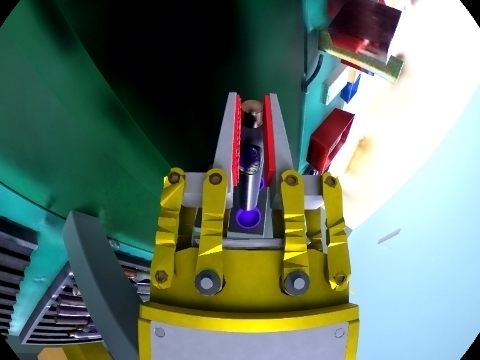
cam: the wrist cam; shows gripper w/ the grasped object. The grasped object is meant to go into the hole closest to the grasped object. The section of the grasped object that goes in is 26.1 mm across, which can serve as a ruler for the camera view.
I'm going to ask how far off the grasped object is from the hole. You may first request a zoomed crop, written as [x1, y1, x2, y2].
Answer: [190, 150, 290, 250]
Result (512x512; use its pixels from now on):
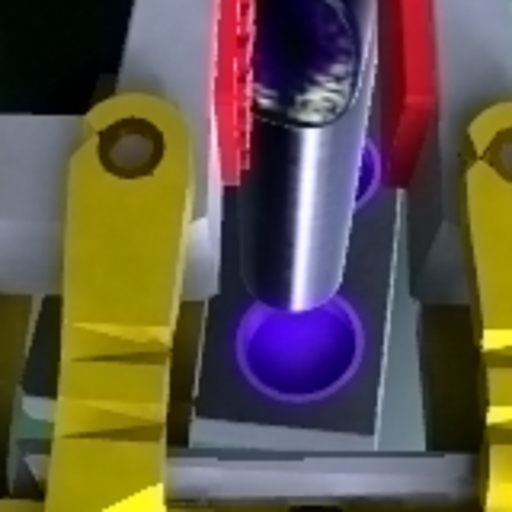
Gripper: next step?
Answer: Swing the grasped object's rear end 6° left, pivoting on its leading end. Shift the grasped object 7.0 mm to the near side. Then slide it straight in.
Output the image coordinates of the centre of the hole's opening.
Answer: [299, 341]
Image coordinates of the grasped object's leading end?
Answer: [291, 268]
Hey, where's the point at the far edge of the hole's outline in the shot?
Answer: [290, 291]
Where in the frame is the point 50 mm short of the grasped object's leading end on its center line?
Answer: [298, 164]
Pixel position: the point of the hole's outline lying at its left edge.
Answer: [243, 351]
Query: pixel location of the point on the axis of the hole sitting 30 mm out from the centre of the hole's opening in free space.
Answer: [290, 296]
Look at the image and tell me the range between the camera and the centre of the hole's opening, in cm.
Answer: 28.3 cm
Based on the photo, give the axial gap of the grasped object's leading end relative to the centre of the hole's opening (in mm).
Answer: 31.5 mm
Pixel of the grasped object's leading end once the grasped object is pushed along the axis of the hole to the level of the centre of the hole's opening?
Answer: [300, 318]
